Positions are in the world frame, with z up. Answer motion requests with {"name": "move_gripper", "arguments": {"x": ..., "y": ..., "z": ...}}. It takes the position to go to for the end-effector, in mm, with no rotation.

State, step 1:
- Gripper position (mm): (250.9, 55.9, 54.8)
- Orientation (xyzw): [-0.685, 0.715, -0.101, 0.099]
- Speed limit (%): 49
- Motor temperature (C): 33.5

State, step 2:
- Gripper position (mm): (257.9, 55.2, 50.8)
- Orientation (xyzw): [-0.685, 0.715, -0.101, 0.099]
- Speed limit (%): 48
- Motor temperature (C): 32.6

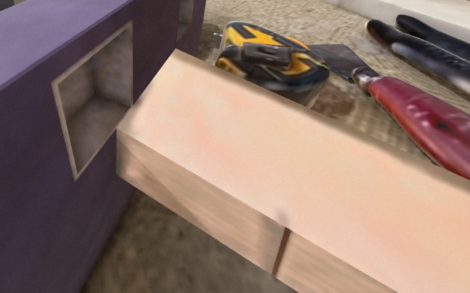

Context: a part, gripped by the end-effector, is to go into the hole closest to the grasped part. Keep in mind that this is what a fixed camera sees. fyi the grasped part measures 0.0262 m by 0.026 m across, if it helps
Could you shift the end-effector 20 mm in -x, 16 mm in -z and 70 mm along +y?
{"name": "move_gripper", "arguments": {"x": 237.9, "y": 125.2, "z": 34.8}}
